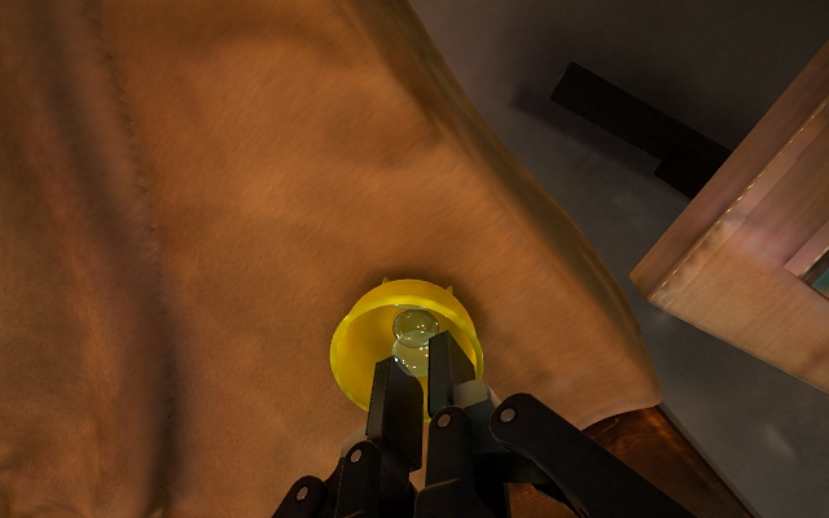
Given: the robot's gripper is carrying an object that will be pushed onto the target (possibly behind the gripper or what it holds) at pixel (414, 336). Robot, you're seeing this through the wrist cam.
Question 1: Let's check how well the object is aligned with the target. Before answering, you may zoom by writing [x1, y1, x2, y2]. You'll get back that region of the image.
[330, 260, 480, 410]
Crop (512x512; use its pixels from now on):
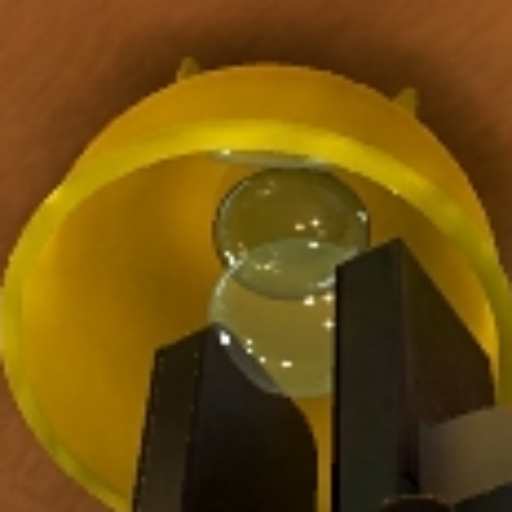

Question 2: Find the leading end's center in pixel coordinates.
(302, 303)

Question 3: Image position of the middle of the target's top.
(286, 259)

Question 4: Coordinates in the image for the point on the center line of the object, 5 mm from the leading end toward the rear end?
(299, 332)

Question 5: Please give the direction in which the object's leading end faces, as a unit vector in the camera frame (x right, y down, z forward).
[0.08, -0.46, 0.88]

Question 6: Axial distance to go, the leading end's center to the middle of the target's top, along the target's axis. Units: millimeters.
21.3 mm

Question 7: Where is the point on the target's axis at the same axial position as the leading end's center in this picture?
(269, 366)

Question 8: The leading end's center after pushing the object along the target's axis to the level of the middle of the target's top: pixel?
(317, 200)

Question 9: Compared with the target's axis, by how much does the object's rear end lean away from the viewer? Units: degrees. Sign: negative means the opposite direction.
2

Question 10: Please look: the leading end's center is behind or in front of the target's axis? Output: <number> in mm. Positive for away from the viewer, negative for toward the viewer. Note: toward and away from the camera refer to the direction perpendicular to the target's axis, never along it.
-9.4

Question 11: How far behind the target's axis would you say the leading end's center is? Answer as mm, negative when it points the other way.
-9.4
